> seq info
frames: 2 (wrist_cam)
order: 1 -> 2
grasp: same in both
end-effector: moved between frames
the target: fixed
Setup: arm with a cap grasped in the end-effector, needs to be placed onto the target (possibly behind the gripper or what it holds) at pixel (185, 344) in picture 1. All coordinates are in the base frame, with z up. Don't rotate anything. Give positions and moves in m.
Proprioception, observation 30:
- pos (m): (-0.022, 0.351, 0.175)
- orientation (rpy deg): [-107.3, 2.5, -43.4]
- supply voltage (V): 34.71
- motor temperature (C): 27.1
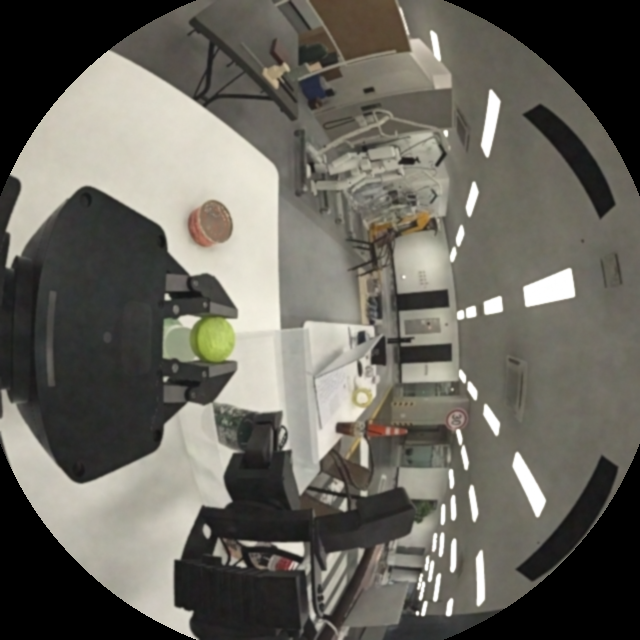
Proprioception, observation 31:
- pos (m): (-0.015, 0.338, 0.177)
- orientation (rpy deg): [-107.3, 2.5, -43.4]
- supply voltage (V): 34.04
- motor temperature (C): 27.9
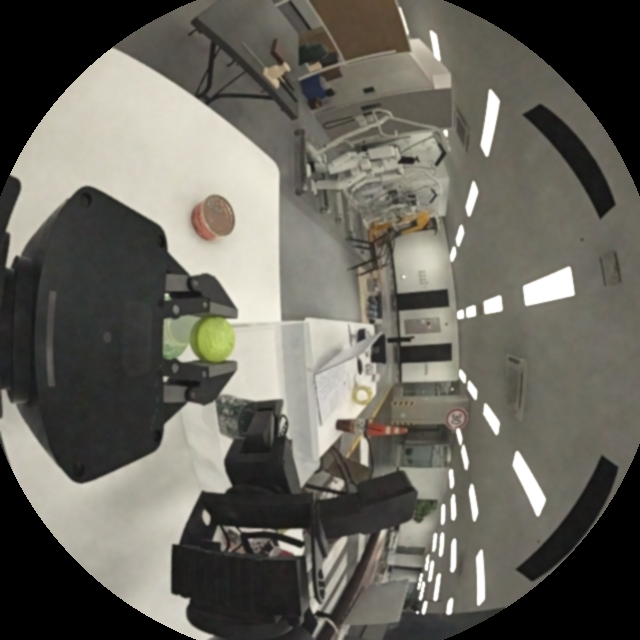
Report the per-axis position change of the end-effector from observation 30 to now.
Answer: (0.007, -0.013, 0.002)
